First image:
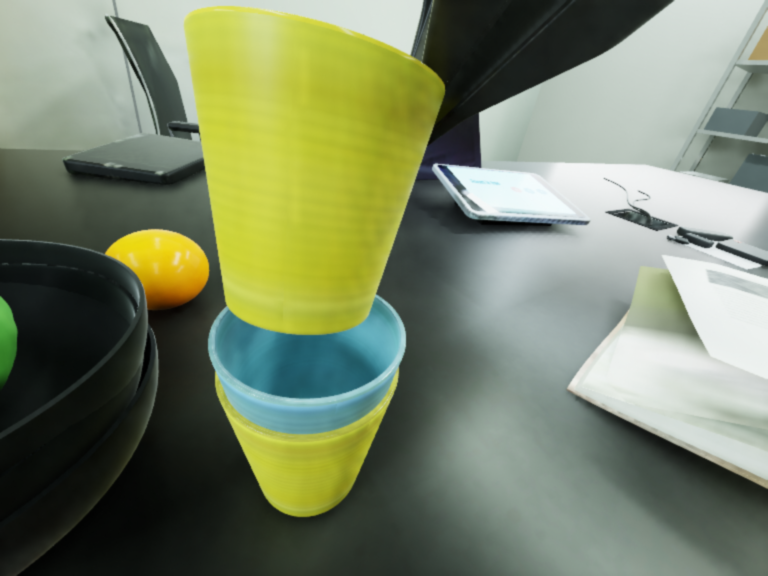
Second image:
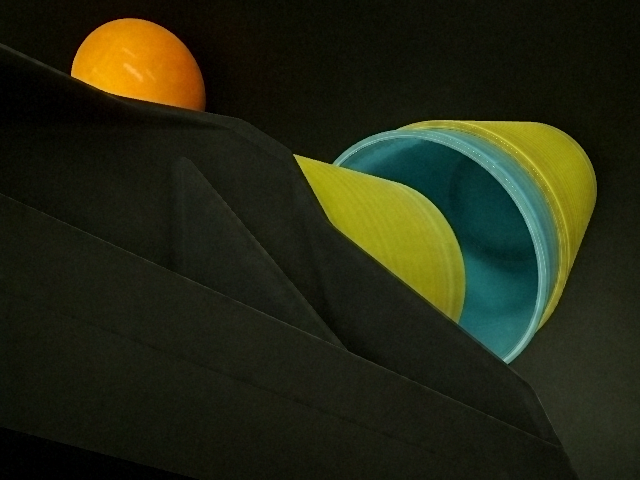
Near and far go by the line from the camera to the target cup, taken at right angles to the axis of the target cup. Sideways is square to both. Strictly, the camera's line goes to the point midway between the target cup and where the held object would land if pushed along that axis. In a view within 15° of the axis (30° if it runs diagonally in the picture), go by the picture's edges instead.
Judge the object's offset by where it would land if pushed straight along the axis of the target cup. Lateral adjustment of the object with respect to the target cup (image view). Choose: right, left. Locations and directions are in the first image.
Right

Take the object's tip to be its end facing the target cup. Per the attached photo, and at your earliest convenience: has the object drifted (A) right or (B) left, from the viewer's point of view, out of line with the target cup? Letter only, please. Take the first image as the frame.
B

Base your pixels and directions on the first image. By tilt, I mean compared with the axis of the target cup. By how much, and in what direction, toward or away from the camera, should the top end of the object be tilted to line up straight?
12° toward the camera

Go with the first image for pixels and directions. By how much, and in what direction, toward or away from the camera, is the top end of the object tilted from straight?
12° away from the camera

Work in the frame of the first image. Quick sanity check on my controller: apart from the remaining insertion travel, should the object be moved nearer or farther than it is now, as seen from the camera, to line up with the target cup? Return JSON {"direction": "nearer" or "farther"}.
{"direction": "nearer"}

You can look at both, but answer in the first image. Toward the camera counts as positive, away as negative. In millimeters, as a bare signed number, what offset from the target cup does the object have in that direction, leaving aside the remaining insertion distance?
-2.3

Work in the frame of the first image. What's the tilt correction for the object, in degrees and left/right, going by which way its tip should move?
5° right

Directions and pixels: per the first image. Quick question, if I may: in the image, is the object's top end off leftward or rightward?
It is off 5° rightward.

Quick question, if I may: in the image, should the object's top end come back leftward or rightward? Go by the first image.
It should come back 5° leftward.
